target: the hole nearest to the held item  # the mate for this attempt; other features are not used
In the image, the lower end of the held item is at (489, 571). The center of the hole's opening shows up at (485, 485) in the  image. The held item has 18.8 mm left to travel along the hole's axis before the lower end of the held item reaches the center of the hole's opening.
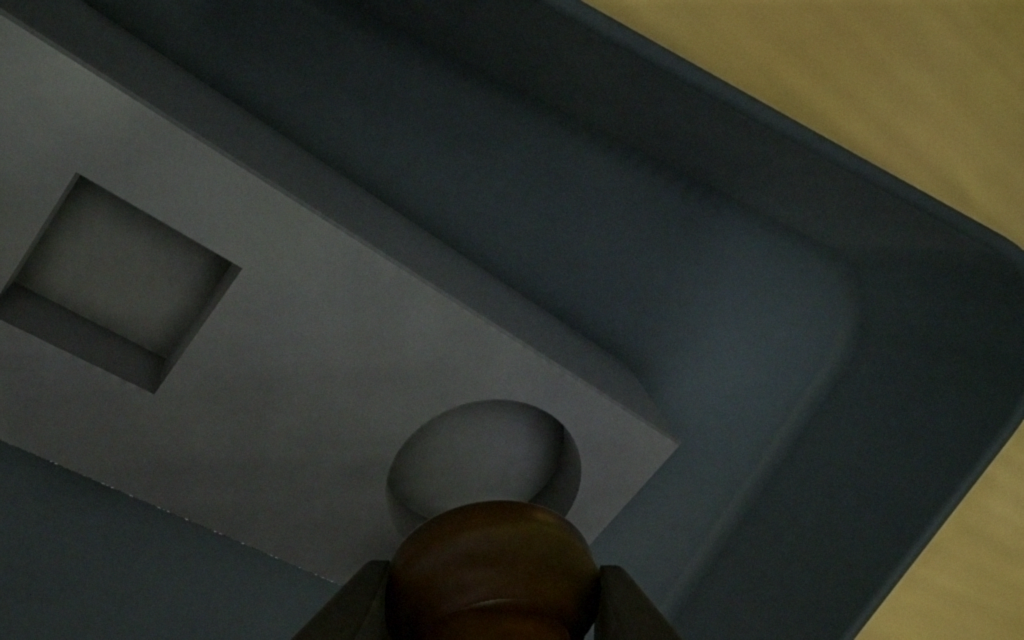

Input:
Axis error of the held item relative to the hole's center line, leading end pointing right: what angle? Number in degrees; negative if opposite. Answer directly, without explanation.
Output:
6

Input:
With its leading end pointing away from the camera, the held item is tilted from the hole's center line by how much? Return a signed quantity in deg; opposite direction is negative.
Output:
-6

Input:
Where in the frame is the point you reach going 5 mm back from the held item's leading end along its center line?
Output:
(493, 601)

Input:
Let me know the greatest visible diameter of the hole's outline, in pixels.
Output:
200

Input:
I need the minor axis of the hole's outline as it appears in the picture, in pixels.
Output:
159

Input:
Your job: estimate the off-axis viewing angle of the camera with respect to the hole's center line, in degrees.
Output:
38

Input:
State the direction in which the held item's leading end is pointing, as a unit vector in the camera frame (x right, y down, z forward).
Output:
[-0.12, -0.55, 0.83]

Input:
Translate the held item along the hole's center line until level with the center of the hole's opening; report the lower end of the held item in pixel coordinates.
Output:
(467, 488)
